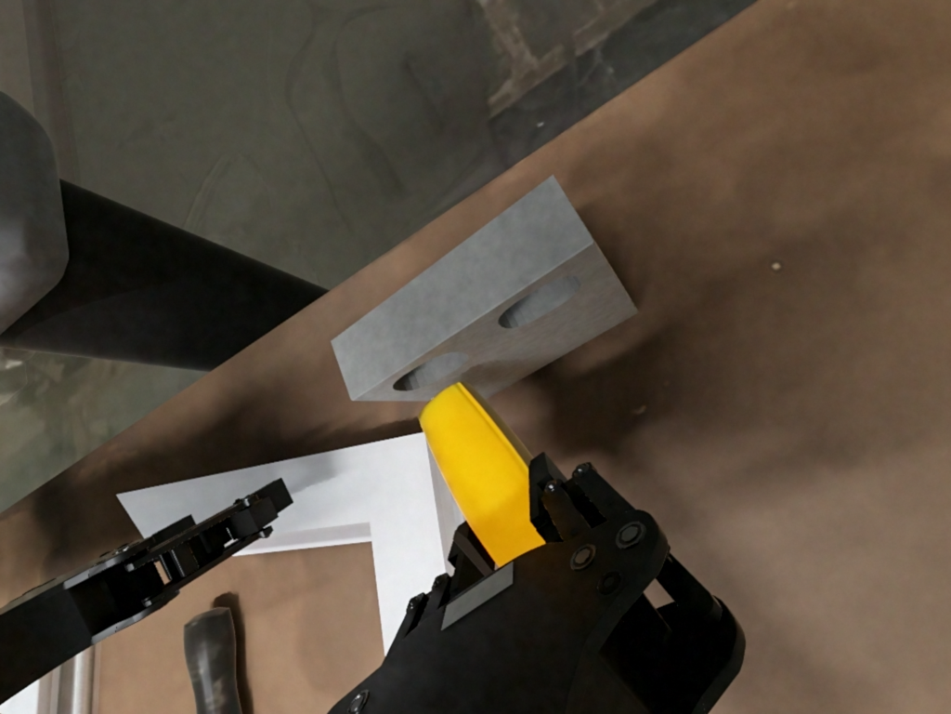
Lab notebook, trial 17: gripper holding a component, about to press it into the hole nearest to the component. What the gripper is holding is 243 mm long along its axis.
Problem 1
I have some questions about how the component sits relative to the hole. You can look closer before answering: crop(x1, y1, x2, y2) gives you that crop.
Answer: crop(260, 300, 580, 620)
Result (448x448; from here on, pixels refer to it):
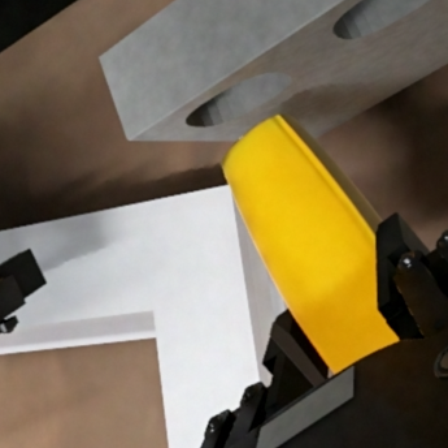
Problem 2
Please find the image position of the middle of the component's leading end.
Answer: (253, 134)
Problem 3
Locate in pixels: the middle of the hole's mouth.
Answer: (239, 101)
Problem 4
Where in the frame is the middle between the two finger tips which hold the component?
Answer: (351, 288)
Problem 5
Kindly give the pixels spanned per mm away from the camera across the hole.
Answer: 1.1
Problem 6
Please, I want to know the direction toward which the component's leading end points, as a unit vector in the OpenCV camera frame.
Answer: [-0.53, -0.74, 0.41]
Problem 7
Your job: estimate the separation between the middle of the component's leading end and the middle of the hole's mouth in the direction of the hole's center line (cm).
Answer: 0.94 cm
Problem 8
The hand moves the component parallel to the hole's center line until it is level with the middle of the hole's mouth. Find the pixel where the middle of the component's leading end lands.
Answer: (241, 106)
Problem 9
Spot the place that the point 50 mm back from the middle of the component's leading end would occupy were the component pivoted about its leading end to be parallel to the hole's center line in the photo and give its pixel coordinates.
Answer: (323, 302)
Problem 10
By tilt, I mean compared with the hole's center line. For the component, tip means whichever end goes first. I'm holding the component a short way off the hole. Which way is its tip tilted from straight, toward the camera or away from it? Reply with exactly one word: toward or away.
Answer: away
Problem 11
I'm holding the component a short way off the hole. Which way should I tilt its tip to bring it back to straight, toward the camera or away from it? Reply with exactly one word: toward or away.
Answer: toward
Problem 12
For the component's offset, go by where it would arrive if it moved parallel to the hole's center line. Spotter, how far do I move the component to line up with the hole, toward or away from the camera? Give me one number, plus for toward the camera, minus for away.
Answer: +5.4 mm
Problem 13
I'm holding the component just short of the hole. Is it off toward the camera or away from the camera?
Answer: It's off away from the camera.
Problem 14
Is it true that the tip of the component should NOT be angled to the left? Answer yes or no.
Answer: yes
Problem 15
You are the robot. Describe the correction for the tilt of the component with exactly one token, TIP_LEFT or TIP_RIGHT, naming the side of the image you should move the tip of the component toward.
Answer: TIP_RIGHT
